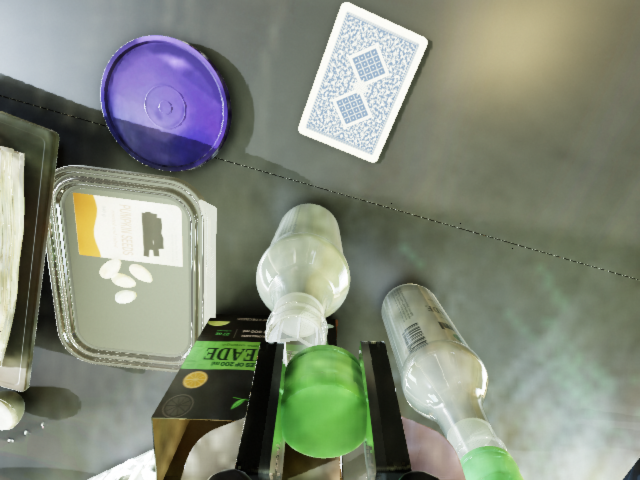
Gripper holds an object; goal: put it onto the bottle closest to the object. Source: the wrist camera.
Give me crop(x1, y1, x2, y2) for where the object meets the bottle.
crop(200, 270, 400, 470)
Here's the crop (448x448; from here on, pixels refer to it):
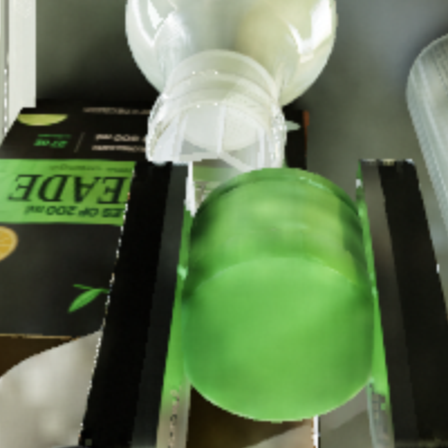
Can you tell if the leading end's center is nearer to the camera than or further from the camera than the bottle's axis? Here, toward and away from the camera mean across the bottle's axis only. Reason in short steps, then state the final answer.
Leading end at (277, 242), bottle at (208, 204)
Gap along the axis ≈ 12.7 mm
Pushed straight on, it lands at (277, 185)
Its miss has a component of 22.5 px nearer to the camera
Scale that way ≈ 5.41 px/mm
Offset = 22.5 / 5.41 = 4.2 mm
So: nearer
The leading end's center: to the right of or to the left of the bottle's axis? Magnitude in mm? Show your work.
Leading end at (277, 242), bottle at (208, 204)
Gap along the axis ≈ 12.7 mm
Pushed straight on, it lands at (277, 185)
Its miss has a component of 68.1 px to the right
Scale that way ≈ 6.41 px/mm
Offset = 68.1 / 6.41 = 10.6 mm
So: right, 10.6 mm
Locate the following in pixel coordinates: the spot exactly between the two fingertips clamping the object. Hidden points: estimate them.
(277, 206)
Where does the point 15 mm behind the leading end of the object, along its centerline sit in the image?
(278, 329)
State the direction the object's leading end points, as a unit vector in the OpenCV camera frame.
[0.01, -0.31, 0.95]
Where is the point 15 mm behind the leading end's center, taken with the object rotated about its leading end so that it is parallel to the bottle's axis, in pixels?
(278, 329)
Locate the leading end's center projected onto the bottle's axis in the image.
(200, 262)
